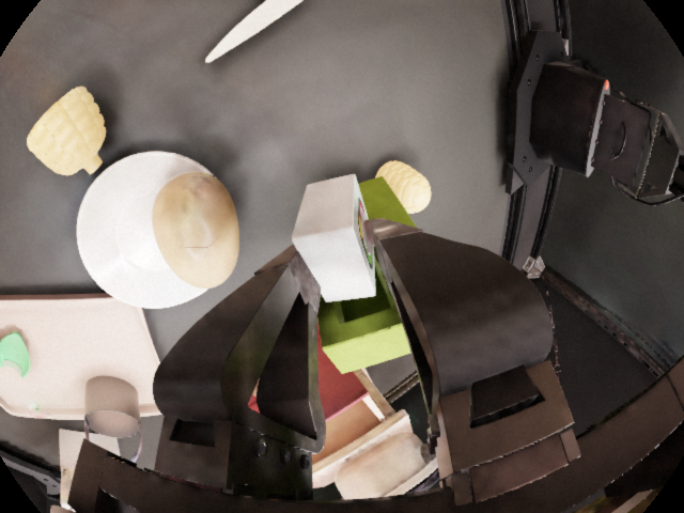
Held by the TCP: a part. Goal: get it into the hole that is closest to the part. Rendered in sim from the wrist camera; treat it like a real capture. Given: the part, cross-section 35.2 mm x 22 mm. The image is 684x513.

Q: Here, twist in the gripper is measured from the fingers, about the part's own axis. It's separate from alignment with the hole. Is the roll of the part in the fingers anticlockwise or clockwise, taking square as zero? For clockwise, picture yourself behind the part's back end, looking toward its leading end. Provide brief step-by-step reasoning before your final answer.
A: Across its leading end, its midline runs from (329, 271) to (375, 264)
Square in the fingers, that would run from (329, 273) to (374, 262)
So it's rolled about 7° clockwise
=> Clockwise
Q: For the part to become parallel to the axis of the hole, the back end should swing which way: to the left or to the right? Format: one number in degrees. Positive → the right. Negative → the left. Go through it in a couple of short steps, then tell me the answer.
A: Leading end at (351, 268)
30 mm back along its center line: (331, 215)
If it were straight, that would be at (332, 215)
The difference has a component of 1.1 px to the left
At about 2.7 px/mm, that's 1.1 / 2.7 = 0.4 mm
Its back end leans asin(0.4 / 30) = 1° that way, so its leading end points to the right
=> 1
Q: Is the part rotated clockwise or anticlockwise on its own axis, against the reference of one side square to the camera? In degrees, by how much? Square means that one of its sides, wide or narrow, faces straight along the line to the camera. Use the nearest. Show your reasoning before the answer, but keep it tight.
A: Across its leading end, its midline runs from (329, 271) to (375, 264)
Square to the camera, that would run from (330, 276) to (373, 259)
So it's rolled about 17° clockwise
=> 17° clockwise
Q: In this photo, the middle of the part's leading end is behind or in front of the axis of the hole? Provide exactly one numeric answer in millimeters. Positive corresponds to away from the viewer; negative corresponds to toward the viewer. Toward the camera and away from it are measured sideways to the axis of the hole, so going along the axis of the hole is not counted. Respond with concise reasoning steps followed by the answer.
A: Leading end at (351, 268), hole at (356, 282)
Gap along the axis ≈ 3.5 mm
Pushed straight in, it lands at (353, 273)
Its miss has a component of 9.1 px away from the viewer
Scale that way ≈ 1.68 px/mm
Offset = 9.1 / 1.68 = 5.4 mm
=> 5.4
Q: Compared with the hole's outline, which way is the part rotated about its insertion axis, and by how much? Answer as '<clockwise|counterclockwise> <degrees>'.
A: clockwise 14
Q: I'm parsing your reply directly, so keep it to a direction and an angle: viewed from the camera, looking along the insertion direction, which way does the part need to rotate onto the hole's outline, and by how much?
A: counterclockwise 14°
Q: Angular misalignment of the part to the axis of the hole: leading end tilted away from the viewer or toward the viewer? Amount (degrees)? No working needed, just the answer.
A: 1° toward
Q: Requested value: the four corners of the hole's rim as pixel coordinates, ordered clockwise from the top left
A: (325, 261), (371, 246), (395, 306), (337, 324)
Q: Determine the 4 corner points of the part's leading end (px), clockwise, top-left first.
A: (332, 245), (373, 237), (376, 297), (326, 303)
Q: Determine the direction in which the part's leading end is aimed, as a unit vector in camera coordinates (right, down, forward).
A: [0.28, 0.68, 0.68]
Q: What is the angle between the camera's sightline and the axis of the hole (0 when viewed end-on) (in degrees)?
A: 41
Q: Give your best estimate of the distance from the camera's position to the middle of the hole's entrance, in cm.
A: 12.0 cm
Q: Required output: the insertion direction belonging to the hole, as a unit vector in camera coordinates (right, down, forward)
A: [0.26, 0.68, 0.69]
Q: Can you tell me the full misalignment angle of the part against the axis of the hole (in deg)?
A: 1
